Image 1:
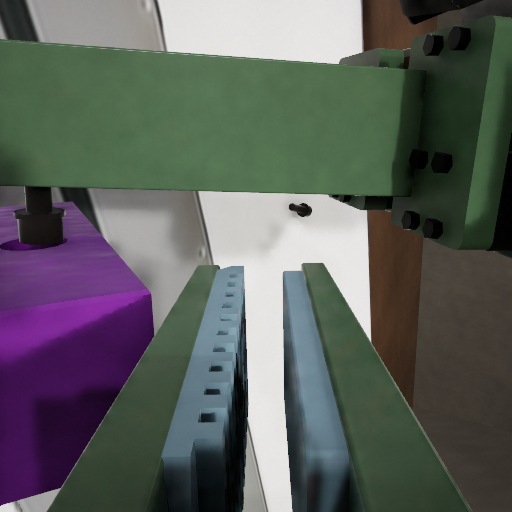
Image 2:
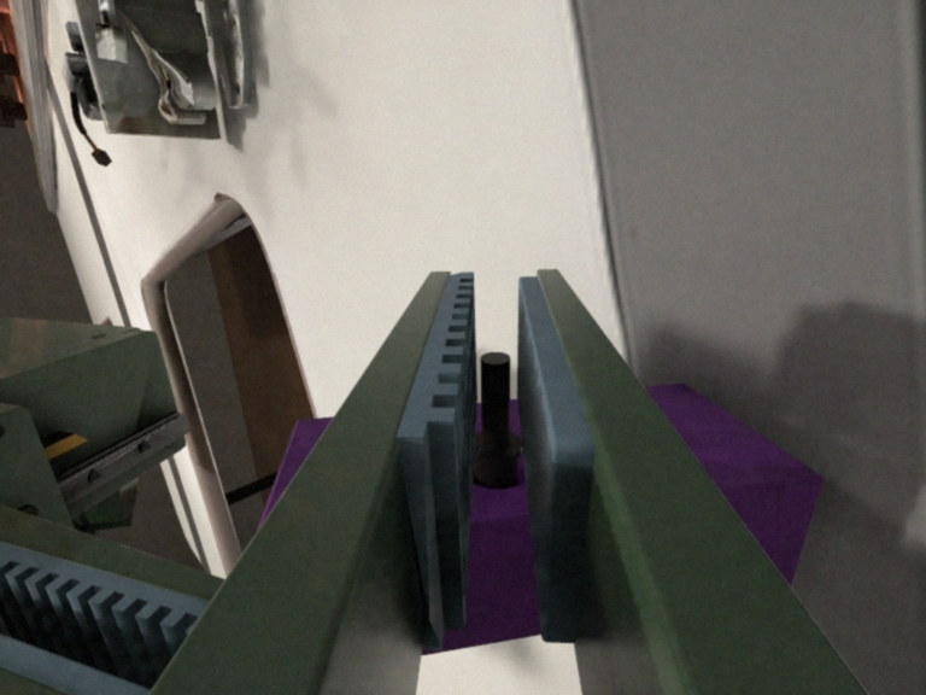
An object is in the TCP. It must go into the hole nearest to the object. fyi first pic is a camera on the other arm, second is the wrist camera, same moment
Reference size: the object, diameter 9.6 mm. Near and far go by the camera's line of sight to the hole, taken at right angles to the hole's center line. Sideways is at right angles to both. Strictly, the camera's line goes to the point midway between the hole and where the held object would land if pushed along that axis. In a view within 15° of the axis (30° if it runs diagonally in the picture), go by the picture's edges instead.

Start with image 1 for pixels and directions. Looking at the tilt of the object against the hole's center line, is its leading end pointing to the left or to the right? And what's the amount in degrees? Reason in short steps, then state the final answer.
Leading end at [41, 240]
10 mm back along its center line: [38, 190]
If it were straight, that would be at [35, 190]
The difference has a component of 2.5 px to the right
At about 5.47 px/mm, that's 2.5 / 5.47 = 0.5 mm
Its tail end leans asin(0.5 / 10) = 3° that way, so its leading end points to the left
Answer: left, 3 degrees

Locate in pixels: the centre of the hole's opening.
[34, 243]

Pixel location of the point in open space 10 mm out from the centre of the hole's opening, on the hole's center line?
[27, 193]

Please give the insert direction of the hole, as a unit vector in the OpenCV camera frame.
[0.02, 0.97, 0.25]

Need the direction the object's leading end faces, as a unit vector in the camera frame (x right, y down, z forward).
[-0.03, 0.97, 0.25]

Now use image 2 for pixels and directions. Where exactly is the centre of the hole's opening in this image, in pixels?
[496, 467]

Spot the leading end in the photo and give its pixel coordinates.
[495, 470]

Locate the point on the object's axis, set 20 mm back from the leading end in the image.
[495, 374]

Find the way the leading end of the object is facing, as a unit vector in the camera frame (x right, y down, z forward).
[0.03, 0.92, 0.39]

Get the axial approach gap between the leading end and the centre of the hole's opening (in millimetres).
0.5 mm

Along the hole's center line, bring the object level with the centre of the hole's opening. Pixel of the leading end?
[495, 472]

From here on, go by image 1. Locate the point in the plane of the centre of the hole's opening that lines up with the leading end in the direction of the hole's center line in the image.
[42, 242]
